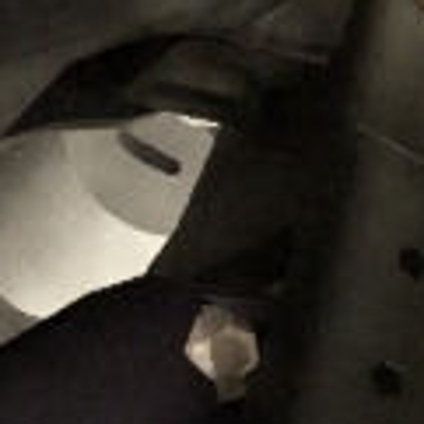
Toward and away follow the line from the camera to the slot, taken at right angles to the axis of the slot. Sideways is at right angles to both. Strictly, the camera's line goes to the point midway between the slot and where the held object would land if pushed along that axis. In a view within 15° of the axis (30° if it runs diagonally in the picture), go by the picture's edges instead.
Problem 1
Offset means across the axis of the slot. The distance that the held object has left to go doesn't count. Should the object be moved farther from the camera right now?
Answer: Yes
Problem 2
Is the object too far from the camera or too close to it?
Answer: Too close to the camera, by 3.6 mm.
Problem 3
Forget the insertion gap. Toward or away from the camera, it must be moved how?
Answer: Away from the camera
